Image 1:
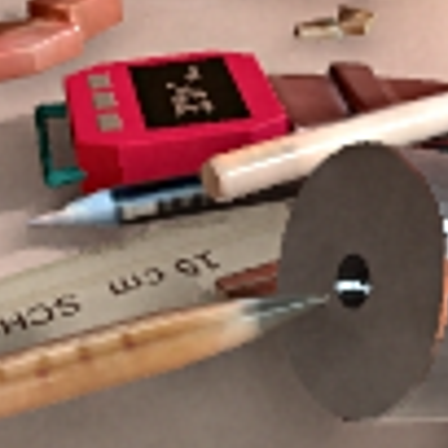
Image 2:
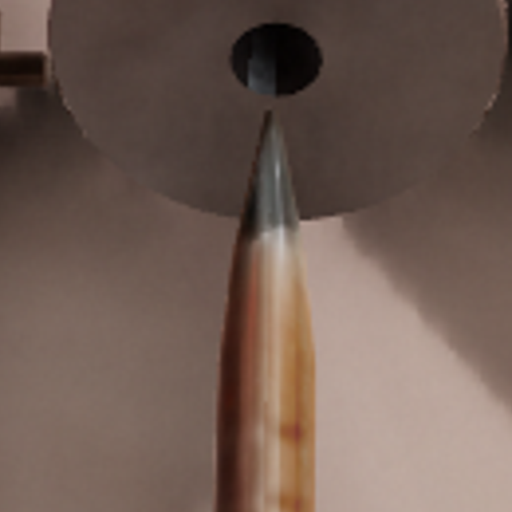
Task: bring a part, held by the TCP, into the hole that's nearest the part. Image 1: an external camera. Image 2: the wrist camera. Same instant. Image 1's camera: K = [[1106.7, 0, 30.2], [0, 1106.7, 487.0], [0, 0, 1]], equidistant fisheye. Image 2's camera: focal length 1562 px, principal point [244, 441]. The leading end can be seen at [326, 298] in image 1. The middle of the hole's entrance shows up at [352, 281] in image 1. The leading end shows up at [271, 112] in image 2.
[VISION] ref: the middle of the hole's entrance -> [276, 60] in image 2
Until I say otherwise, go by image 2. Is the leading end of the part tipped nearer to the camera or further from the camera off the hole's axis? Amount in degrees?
19° nearer
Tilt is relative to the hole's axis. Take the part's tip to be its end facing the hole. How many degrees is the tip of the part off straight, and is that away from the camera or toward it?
19°, toward the camera
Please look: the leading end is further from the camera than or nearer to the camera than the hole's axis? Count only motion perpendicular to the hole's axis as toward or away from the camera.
Further
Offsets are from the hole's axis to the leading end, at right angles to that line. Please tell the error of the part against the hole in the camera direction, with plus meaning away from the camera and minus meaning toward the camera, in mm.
+2.9 mm
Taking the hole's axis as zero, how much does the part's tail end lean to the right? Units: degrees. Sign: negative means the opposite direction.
1
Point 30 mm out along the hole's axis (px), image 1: [141, 271]
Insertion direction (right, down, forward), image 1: [0.94, -0.05, 0.35]
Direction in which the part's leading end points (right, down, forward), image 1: [0.95, -0.28, 0.12]
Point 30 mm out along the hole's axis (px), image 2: [266, 351]
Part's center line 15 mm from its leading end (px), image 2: [267, 287]
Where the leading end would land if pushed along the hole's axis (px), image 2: [272, 89]
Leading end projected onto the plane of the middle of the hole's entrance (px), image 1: [343, 298]
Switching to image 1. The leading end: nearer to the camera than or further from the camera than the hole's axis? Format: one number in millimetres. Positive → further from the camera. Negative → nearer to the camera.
1.8
